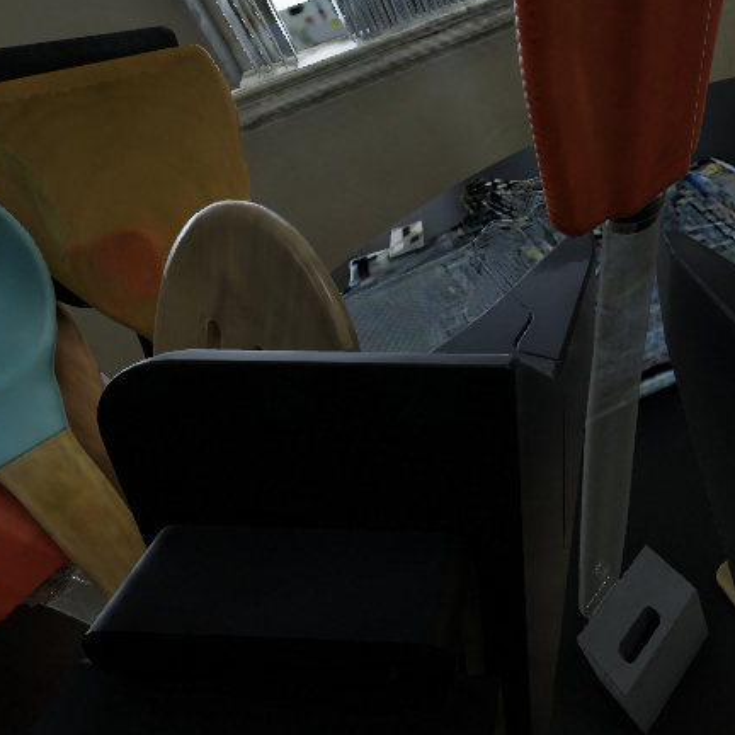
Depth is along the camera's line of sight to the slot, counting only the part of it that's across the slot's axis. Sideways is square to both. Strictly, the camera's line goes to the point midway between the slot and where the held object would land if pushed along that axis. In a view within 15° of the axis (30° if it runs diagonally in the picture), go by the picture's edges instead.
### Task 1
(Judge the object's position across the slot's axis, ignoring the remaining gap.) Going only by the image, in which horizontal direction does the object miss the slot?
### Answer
Leftward
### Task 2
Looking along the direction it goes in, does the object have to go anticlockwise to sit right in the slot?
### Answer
No
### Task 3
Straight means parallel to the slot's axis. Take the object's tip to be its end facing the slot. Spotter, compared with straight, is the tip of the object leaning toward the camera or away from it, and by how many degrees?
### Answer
Away from the camera, 8°
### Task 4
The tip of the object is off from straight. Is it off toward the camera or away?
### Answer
away
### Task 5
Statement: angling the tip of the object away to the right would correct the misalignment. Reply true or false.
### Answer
true
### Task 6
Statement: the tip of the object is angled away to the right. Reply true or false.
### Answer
false
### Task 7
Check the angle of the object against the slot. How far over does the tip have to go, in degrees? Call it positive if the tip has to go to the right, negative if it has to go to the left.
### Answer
+12°
